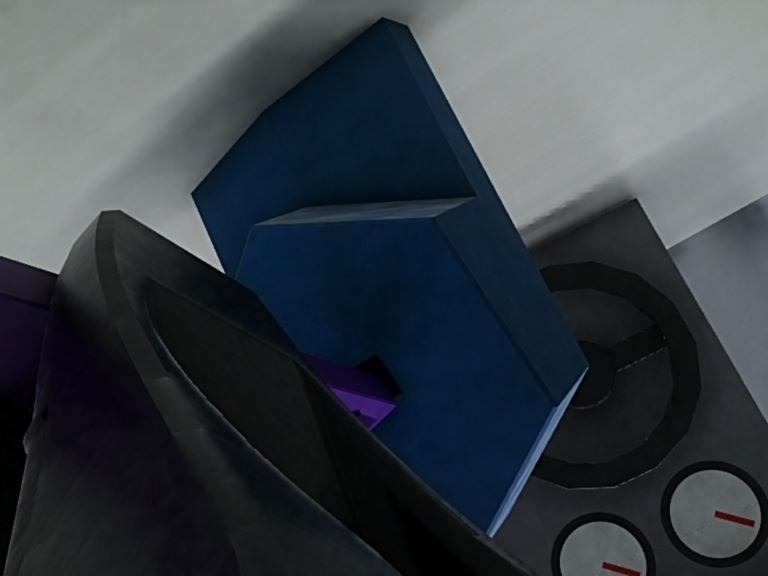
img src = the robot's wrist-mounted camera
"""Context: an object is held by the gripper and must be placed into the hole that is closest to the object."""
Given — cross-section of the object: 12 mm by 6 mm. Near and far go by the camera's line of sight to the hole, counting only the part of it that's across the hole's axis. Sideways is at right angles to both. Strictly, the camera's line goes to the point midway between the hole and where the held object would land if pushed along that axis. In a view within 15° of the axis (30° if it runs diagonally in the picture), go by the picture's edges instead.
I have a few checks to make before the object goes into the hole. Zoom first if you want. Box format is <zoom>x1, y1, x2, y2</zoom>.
<zoom>280, 290, 480, 490</zoom>
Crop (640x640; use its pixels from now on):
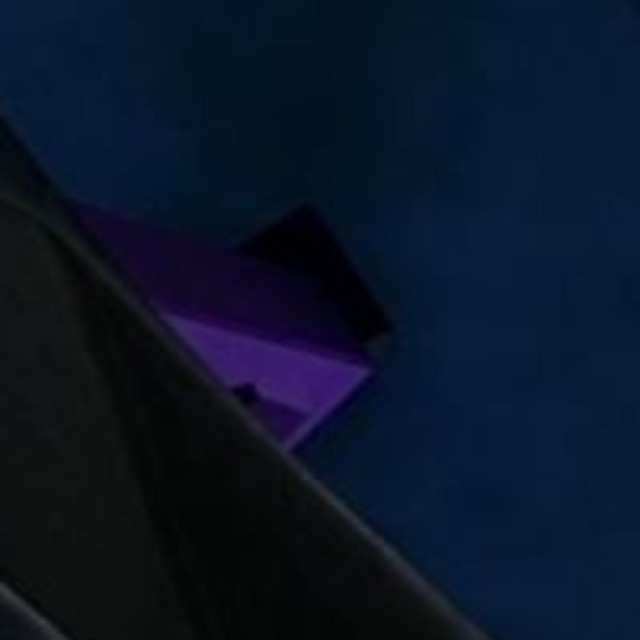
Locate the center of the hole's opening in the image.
[254, 336]
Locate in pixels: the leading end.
[259, 403]
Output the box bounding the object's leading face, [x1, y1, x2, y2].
[142, 272, 380, 534]
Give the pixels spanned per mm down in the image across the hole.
20.6
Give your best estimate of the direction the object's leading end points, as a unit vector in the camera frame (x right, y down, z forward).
[0.50, 0.25, 0.83]
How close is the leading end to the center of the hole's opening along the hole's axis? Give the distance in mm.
3.6 mm
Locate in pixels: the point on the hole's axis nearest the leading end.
[218, 364]
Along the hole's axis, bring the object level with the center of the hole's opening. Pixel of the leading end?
[294, 375]
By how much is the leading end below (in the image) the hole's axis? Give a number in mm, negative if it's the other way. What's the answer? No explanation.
2.7
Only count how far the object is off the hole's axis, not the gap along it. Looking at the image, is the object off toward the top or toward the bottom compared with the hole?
It's off toward the bottom of the image.
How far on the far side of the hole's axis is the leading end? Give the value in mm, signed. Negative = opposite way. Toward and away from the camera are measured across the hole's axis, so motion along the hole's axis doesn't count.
-0.5
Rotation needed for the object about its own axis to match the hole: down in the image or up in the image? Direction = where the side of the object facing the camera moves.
Down
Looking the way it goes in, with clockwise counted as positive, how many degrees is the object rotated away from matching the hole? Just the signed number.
-15
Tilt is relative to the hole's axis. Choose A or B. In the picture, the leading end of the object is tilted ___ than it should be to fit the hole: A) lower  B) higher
A
